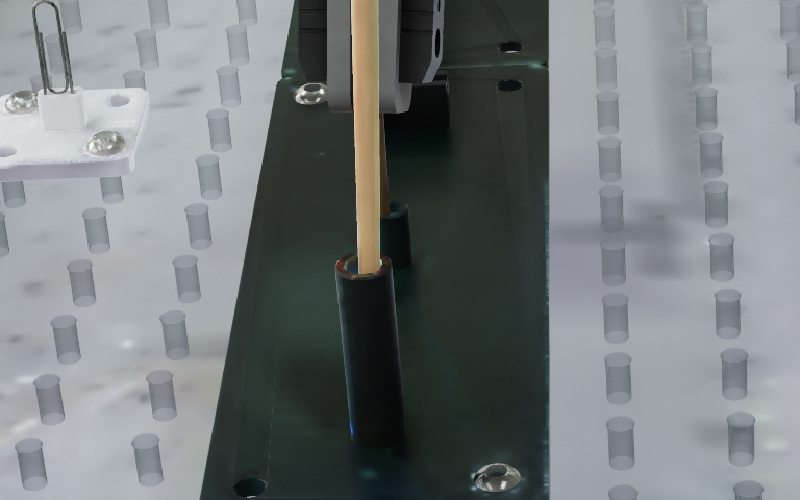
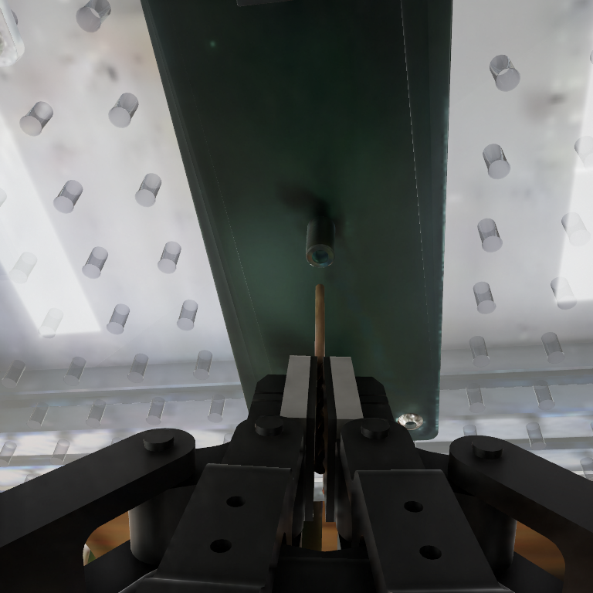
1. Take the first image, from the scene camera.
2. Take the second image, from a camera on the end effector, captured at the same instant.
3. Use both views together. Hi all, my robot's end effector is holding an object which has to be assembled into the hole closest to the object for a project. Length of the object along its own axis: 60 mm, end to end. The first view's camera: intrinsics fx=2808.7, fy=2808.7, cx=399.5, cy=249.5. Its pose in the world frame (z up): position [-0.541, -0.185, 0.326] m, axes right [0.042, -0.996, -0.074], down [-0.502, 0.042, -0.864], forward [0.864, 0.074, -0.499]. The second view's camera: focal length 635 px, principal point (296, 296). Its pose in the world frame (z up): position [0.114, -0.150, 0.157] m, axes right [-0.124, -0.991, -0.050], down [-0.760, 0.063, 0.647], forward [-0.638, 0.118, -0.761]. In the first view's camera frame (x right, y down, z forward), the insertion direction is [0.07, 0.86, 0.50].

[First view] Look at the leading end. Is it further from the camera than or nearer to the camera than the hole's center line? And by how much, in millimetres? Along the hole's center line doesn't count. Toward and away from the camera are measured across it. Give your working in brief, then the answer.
The first view: leading end at (384, 214), hole at (390, 208)
The second view: leading end at (320, 286), hole at (320, 256)
Let g be the gap along the axis, d the offset away from the first view's camera, and s the offset to the right in the first view
s ≈ -1.5 mm
In the first view it looks -1.4 mm out along the axis: 0.87 g + 0.49 d = -1.4
In the second view it looks 8.2 mm out along the axis: 0.6 g - 0.78 d - 0.17 s = 8.2
Solving: g = 2.9 mm, d = -8.0 mm
Answer: Nearer, 8.0 mm

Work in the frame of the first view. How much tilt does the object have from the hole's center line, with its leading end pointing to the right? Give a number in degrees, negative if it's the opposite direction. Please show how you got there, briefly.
Leading end at (384, 214)
20 mm back along its center line: (379, 135)
If it were straight, that would be at (377, 135)
The difference has a component of 1.7 px to the right
At about 4.56 px/mm, that's 1.7 / 4.56 = 0.4 mm
Its back end leans asin(0.4 / 20) = 1° that way, so its leading end points to the left
Answer: -1

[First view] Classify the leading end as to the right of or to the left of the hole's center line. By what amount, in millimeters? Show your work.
Leading end at (384, 214), hole at (390, 208)
Gap along the axis ≈ 2.9 mm
Pushed straight in, it lands at (385, 226)
Its miss has a component of 6.9 px to the left
Scale that way ≈ 4.45 px/mm
Offset = 6.9 / 4.45 = 1.6 mm
Answer: Left, 1.6 mm

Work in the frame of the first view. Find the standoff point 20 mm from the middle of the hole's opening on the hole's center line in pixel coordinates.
(384, 129)

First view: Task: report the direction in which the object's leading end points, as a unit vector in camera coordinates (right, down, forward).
[0.05, 0.86, 0.50]

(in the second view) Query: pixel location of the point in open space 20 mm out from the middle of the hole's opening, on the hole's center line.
(318, 305)

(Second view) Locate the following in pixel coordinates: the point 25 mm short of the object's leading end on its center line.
(319, 351)

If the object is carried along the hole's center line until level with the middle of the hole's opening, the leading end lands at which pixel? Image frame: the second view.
(320, 280)
